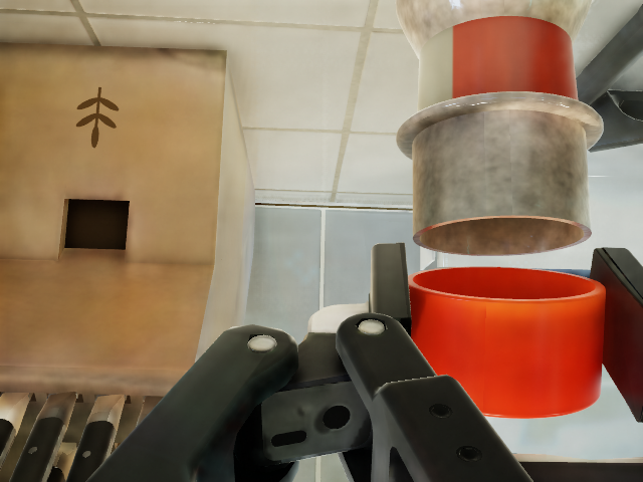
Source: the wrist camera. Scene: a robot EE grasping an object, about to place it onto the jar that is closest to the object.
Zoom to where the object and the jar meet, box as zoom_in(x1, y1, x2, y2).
zoom_in(293, 130, 643, 480)
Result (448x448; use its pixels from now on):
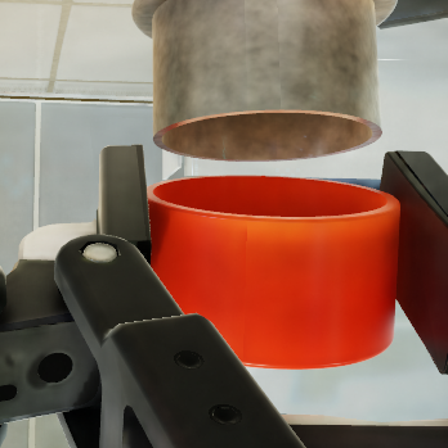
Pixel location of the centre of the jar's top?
(264, 138)
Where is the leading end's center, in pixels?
(266, 194)
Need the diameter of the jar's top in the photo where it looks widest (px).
229 px
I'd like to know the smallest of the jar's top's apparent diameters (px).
52 px
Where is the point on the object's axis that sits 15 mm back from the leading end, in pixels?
(264, 279)
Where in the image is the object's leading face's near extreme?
(264, 218)
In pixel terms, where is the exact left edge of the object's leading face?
(141, 189)
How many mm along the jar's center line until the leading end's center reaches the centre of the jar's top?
9 mm
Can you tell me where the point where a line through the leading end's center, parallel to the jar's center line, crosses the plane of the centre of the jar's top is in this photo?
(265, 142)
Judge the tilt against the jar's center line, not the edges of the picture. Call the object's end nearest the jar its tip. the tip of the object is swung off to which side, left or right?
right
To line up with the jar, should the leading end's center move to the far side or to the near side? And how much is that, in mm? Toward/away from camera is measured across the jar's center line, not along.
near side, 3 mm
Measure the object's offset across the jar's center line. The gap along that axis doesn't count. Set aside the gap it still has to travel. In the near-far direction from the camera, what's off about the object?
It's too far from the camera.
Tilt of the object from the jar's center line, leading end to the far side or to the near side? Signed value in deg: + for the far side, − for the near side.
-20
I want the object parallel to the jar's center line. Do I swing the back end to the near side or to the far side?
near side
